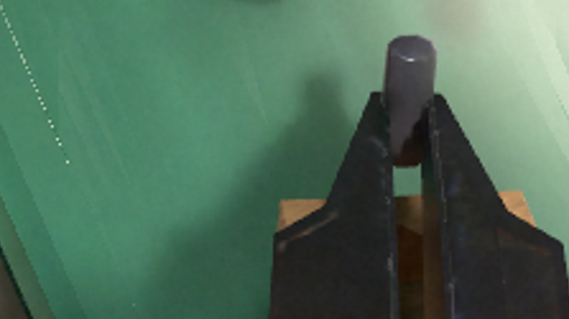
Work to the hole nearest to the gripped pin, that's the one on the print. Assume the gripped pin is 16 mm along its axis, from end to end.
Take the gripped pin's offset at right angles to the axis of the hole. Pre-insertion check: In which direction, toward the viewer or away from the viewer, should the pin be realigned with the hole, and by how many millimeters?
Toward the viewer, 8.2 mm
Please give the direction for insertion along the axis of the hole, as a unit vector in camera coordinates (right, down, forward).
[-0.08, 0.89, 0.45]
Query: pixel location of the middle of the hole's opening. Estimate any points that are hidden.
[390, 253]
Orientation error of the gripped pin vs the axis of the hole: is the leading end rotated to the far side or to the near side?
far side
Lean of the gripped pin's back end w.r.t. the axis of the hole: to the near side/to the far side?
near side
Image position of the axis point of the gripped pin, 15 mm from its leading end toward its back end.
[412, 50]
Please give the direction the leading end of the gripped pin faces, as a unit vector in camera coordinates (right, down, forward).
[-0.08, 0.84, 0.53]
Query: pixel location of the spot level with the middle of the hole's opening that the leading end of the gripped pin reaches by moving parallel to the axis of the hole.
[395, 211]
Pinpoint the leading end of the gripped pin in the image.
[401, 154]
